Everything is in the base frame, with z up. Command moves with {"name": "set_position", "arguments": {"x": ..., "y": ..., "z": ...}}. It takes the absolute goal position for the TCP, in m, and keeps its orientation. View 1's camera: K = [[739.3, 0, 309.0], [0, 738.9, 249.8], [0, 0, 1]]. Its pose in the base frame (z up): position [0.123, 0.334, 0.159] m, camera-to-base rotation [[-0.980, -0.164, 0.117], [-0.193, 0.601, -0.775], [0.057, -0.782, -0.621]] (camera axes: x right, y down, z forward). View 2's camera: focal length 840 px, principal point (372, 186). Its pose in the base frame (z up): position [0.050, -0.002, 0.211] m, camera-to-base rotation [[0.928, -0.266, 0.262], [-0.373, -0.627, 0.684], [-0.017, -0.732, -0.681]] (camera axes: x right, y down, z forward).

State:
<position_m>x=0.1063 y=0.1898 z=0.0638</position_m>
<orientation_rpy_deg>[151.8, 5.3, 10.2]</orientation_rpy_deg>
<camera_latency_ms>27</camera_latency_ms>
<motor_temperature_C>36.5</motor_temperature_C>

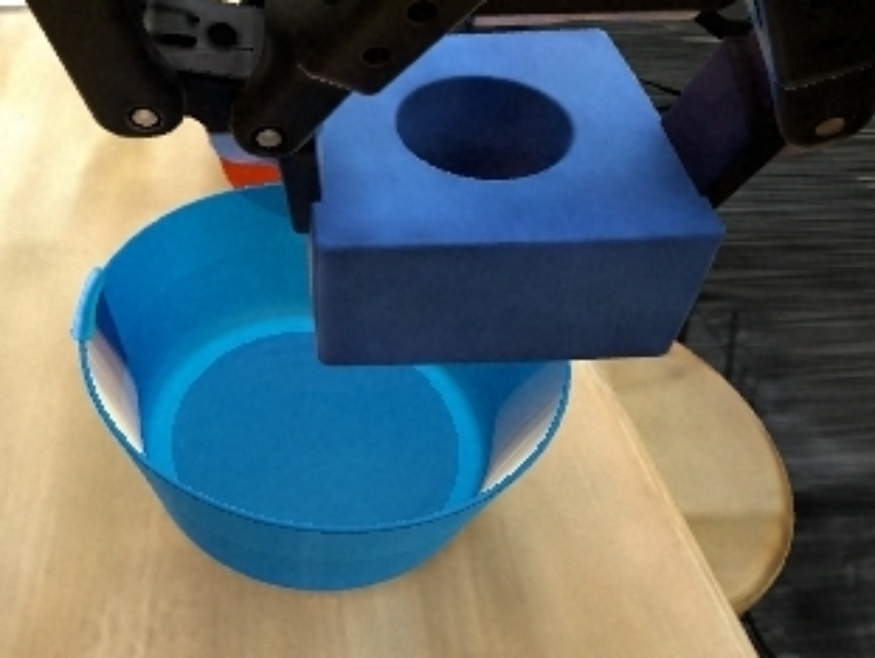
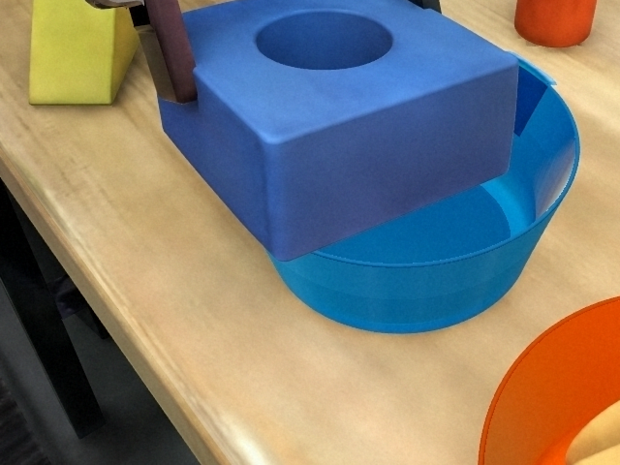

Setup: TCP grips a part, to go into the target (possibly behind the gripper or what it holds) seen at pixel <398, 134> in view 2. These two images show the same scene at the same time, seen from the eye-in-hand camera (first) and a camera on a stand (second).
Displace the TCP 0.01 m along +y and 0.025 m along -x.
{"name": "set_position", "arguments": {"x": 0.0813, "y": 0.1998, "z": 0.0638}}
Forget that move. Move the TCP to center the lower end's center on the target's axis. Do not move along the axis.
{"name": "set_position", "arguments": {"x": 0.1360, "y": 0.2072, "z": 0.0638}}
